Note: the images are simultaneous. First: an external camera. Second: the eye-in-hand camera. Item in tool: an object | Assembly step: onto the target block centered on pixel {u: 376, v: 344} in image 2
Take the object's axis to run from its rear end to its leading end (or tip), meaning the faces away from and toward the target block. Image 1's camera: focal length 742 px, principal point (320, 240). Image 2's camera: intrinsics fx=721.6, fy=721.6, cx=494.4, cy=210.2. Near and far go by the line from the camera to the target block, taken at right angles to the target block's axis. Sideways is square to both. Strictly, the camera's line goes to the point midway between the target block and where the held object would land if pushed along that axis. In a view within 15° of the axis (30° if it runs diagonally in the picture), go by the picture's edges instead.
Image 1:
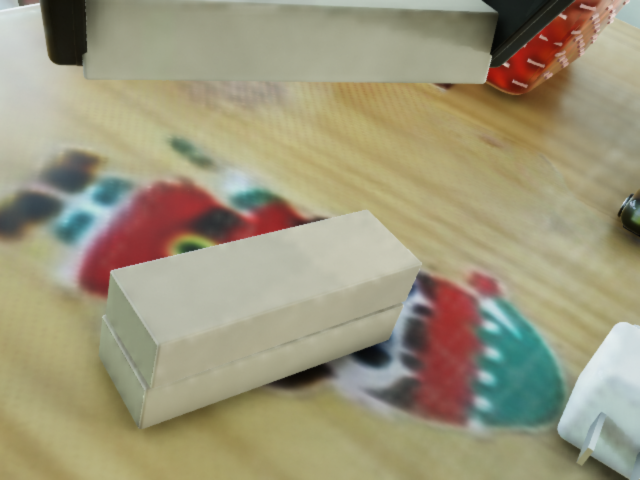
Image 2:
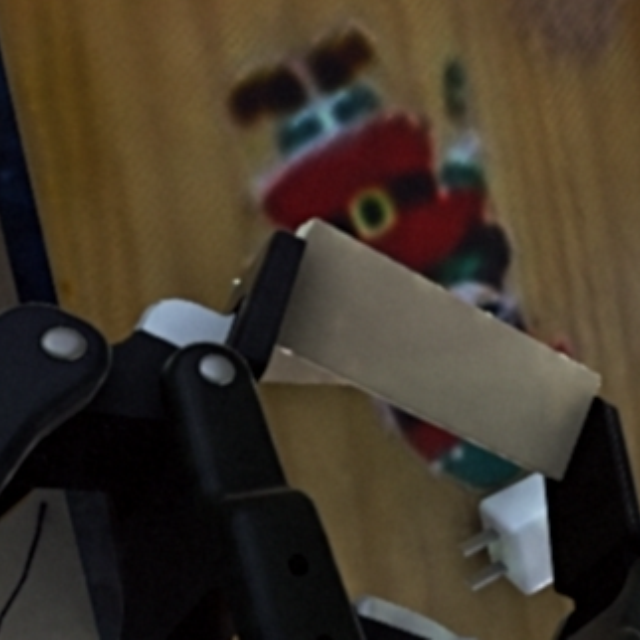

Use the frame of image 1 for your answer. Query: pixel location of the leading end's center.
(285, 58)

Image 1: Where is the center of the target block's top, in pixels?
(280, 265)

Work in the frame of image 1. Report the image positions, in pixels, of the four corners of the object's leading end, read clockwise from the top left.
(83, 31), (437, 40), (486, 84), (83, 80)

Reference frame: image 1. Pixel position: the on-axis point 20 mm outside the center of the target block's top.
(299, 199)

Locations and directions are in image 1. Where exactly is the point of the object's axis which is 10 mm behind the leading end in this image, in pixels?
(290, 6)

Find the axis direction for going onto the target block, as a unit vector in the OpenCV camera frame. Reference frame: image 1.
[-0.25, 0.76, 0.60]

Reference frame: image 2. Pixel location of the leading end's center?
(422, 354)

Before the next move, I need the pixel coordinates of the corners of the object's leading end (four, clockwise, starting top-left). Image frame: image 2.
(300, 225), (570, 373), (532, 471), (241, 331)

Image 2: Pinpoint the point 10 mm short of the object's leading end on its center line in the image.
(439, 356)

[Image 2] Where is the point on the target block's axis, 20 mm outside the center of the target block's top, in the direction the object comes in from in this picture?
(401, 357)

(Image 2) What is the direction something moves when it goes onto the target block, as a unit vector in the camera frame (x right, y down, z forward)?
[-0.48, -0.01, 0.88]

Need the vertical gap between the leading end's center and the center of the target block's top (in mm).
52

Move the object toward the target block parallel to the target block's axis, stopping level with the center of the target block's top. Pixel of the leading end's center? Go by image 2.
(352, 321)

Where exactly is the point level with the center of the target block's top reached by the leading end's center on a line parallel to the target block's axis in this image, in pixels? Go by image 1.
(237, 256)

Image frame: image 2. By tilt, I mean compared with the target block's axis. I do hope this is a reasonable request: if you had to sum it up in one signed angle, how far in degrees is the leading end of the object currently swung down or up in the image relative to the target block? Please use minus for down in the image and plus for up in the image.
-7°

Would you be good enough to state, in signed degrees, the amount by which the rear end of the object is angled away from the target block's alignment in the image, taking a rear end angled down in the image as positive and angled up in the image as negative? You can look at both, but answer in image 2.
-7°

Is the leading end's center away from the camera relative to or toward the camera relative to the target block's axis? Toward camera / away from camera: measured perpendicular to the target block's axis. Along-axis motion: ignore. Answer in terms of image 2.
Toward

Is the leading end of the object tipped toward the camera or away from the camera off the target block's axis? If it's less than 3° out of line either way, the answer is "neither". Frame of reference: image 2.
Away

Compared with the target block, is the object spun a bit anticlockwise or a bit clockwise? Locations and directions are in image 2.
clockwise

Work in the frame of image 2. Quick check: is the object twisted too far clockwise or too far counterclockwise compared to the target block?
clockwise

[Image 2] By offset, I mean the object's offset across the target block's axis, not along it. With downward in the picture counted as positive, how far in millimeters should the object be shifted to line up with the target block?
+3 mm

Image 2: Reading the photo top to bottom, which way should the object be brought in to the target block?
Toward the bottom
